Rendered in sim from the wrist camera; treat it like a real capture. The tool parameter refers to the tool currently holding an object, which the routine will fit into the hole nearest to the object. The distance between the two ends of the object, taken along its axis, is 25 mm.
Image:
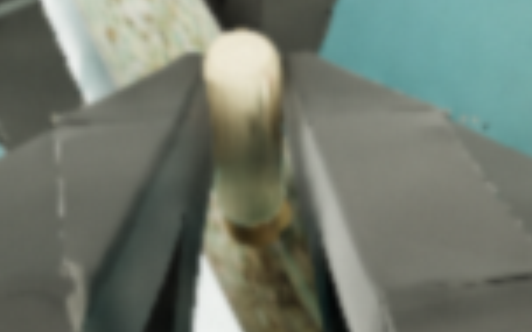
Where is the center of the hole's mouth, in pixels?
(258, 215)
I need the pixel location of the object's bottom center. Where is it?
(250, 205)
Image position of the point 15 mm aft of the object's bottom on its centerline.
(244, 113)
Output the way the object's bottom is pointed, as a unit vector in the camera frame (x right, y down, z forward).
[0.05, 0.80, 0.60]
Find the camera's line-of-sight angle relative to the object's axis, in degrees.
39°
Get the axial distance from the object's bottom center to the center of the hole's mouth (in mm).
5.7 mm
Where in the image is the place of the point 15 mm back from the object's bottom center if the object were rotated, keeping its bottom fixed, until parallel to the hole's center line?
(236, 123)
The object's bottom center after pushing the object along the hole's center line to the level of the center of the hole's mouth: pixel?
(255, 233)
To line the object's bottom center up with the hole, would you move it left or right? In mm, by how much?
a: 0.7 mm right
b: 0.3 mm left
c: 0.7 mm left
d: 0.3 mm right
a
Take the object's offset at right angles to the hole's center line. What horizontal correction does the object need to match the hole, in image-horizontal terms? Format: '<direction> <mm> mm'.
right 0.7 mm
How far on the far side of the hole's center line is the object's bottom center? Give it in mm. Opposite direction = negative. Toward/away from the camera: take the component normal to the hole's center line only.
-2.4
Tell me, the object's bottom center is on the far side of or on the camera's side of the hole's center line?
Camera's side
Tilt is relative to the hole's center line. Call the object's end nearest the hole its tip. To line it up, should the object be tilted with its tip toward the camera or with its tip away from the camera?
Tilt it 4° with its tip away from the camera.
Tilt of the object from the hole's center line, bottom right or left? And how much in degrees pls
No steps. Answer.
Left, 4°
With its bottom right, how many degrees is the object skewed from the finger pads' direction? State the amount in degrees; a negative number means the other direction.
0
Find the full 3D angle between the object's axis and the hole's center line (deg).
6°
